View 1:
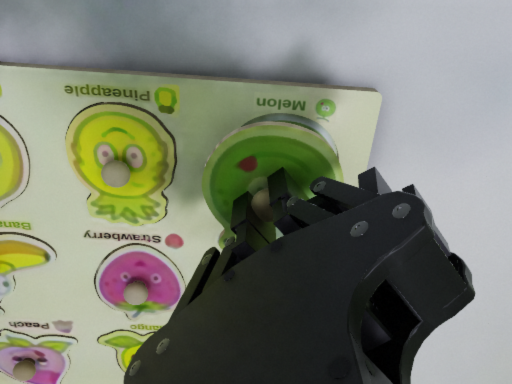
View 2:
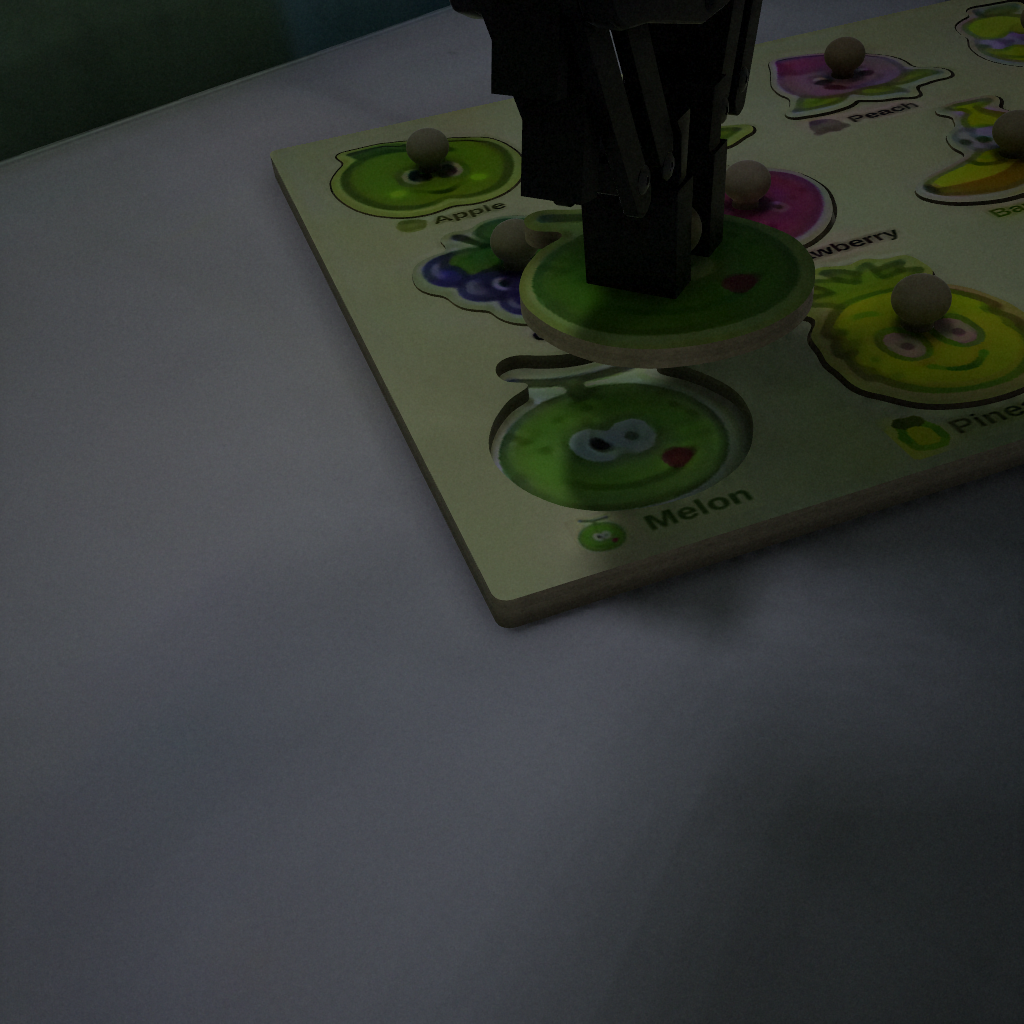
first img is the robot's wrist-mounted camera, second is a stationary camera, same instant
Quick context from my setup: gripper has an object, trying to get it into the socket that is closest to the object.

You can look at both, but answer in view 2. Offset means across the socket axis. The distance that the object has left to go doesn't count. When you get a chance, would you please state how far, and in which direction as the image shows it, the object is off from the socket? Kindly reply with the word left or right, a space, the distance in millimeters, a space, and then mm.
right 9 mm
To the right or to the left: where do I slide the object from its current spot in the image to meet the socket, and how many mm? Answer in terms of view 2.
To the left, 9 mm
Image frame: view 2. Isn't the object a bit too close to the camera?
Yes
